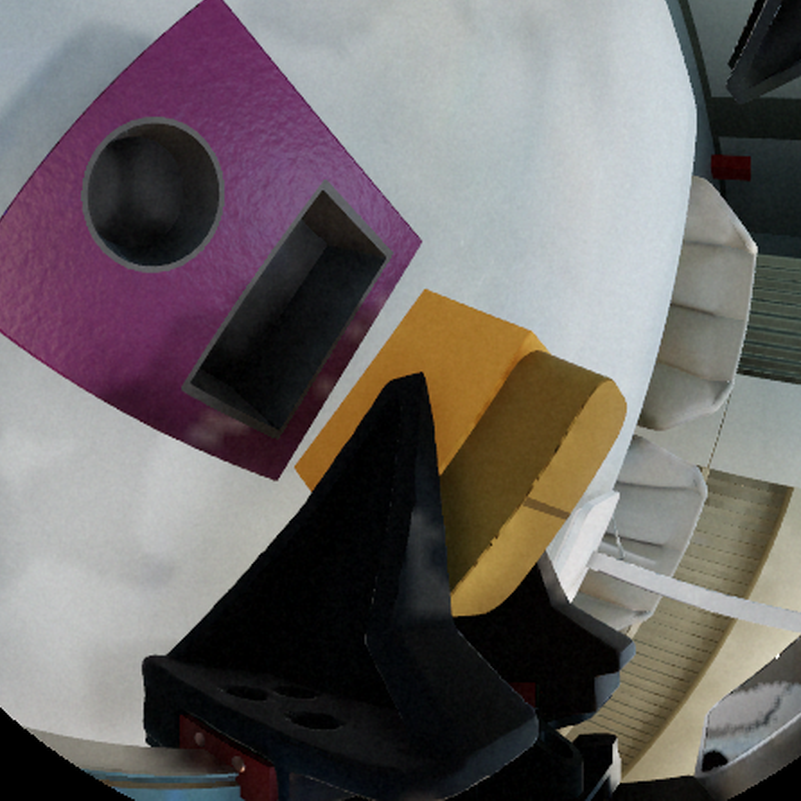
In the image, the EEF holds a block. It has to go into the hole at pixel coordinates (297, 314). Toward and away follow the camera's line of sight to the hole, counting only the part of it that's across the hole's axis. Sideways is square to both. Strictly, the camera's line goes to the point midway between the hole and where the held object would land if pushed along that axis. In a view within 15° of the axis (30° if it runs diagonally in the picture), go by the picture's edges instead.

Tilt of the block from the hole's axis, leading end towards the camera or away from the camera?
away

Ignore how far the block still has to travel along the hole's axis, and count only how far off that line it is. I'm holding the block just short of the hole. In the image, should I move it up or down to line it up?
up

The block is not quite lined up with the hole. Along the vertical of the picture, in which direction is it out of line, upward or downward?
Downward

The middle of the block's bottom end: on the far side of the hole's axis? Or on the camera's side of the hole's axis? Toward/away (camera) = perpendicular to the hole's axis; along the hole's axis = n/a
far side

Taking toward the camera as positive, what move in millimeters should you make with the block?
29 mm

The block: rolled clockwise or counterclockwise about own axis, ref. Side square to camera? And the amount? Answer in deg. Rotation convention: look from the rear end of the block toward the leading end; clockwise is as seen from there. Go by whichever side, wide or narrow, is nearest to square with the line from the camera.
4° counterclockwise

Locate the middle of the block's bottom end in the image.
(392, 401)

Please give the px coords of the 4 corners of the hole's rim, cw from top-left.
(322, 189), (387, 257), (279, 430), (189, 383)

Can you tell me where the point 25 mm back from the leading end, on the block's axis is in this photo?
(449, 443)

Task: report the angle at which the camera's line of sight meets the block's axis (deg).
45

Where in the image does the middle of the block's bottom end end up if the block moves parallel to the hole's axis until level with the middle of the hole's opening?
(349, 378)
